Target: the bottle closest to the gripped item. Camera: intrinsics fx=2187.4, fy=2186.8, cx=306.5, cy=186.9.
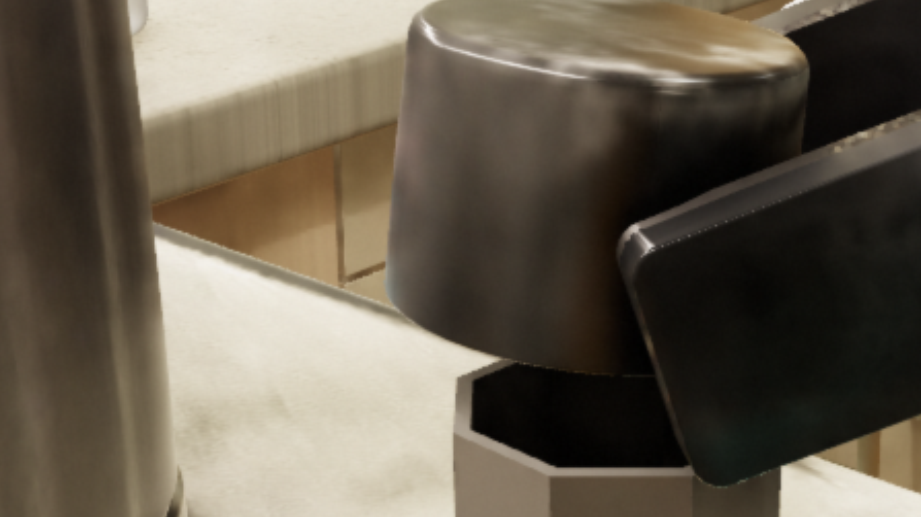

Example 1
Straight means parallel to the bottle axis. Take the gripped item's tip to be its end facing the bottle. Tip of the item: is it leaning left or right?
Left.
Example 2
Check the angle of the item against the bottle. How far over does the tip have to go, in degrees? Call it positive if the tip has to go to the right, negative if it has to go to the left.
+7°
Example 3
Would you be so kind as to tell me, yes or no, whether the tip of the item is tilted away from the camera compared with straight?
No
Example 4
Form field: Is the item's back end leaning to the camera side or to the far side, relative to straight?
The back end leans 3° to the far side.
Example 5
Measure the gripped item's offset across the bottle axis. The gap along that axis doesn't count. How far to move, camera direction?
6.1 mm toward the camera.
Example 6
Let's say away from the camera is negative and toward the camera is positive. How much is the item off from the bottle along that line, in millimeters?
-6.1 mm
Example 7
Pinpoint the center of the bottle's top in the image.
x=613, y=403
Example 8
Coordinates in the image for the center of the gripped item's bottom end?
x=579, y=306
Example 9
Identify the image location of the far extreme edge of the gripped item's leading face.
x=579, y=246
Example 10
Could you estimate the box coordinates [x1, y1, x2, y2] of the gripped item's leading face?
[383, 244, 775, 380]
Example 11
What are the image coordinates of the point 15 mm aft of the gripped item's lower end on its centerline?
x=599, y=138
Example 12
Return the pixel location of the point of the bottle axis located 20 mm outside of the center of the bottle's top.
x=614, y=178
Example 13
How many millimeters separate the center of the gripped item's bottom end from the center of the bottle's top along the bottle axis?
6.3 mm
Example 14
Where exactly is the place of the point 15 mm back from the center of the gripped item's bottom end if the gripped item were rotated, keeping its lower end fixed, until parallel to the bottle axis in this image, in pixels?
x=578, y=140
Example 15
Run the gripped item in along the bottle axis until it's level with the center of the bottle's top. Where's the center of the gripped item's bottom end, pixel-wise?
x=579, y=373
